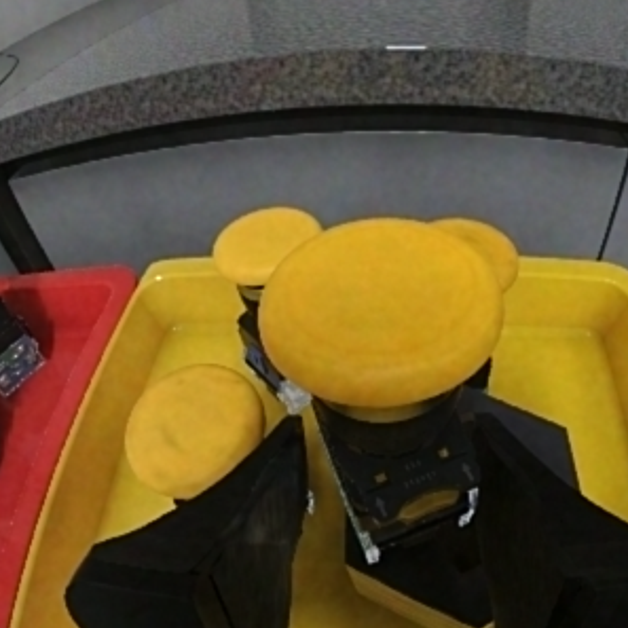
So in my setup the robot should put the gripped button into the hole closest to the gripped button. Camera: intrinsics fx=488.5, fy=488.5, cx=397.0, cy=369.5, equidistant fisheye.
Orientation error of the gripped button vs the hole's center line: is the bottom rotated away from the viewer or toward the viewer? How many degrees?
0 deg
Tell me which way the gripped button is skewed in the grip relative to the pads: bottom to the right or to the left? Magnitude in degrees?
3 deg right
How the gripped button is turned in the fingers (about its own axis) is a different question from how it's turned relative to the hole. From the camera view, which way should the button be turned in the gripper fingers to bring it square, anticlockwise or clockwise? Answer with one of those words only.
clockwise
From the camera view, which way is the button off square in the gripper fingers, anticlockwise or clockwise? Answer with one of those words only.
anticlockwise
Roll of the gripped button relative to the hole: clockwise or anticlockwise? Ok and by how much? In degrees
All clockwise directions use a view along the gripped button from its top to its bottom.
9 deg clockwise
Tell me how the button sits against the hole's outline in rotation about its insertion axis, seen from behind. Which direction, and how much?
Clockwise, 9 degrees
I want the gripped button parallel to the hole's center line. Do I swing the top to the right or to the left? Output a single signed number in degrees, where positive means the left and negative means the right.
-1
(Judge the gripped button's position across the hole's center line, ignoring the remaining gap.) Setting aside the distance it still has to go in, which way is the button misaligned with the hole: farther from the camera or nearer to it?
Nearer
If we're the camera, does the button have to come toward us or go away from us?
away from us
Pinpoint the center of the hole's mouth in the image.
[466, 491]
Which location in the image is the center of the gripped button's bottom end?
[396, 492]
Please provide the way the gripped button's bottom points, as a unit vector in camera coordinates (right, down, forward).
[0.03, 0.62, 0.79]
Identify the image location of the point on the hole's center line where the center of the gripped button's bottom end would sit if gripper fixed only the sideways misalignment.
[468, 486]
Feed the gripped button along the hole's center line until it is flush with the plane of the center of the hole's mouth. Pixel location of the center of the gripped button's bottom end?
[396, 498]
